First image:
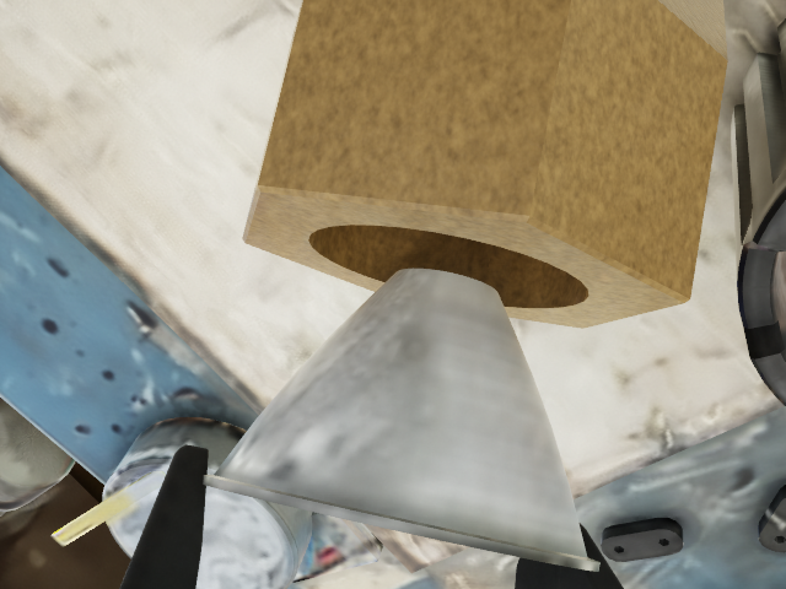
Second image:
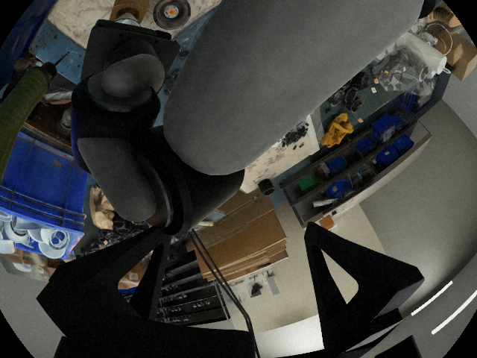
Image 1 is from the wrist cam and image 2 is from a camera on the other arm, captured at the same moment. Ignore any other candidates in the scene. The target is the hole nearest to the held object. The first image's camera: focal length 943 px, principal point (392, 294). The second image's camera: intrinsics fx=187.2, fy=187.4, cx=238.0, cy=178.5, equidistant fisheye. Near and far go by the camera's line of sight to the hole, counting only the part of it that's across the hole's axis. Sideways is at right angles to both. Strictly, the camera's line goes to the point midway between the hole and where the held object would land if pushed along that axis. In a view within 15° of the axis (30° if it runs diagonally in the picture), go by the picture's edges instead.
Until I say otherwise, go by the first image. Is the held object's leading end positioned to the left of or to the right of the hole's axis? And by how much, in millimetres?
0.4 mm right

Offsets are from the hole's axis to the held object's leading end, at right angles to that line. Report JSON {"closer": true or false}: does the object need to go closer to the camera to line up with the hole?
{"closer": false}

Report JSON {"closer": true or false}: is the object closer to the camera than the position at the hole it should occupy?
{"closer": true}

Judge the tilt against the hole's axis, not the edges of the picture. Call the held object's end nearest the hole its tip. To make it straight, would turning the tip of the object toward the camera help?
Yes

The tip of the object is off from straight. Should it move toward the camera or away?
toward
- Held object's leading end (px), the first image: (446, 284)
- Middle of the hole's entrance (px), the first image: (446, 270)
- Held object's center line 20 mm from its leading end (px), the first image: (414, 437)
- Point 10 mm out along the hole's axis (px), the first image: (431, 344)
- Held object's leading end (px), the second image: (127, 15)
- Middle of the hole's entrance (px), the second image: (127, 15)
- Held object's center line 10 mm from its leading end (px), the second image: (126, 20)
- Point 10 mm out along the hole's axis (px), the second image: (126, 19)
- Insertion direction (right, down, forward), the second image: [-0.09, -0.99, -0.12]
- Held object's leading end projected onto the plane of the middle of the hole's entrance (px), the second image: (127, 14)
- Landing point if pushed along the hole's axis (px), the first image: (450, 268)
